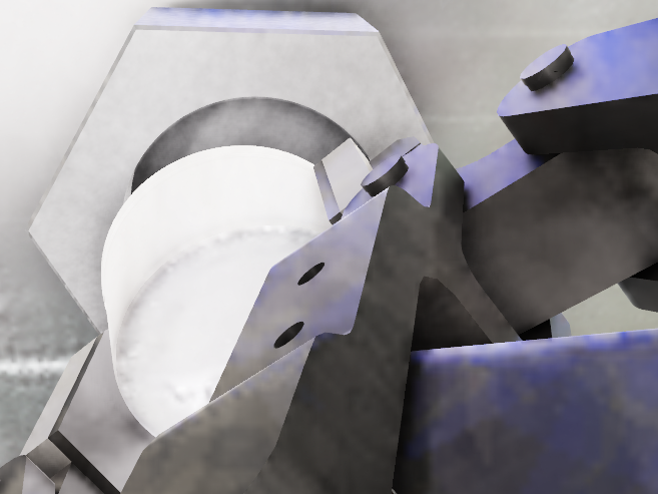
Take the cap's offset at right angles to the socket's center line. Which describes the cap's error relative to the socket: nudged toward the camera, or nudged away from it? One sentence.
It's nudged away from the camera.

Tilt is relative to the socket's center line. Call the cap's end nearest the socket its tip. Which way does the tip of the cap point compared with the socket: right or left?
Left

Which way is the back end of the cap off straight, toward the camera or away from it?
Away from the camera, by 10°.

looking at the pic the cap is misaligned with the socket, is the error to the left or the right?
to the left
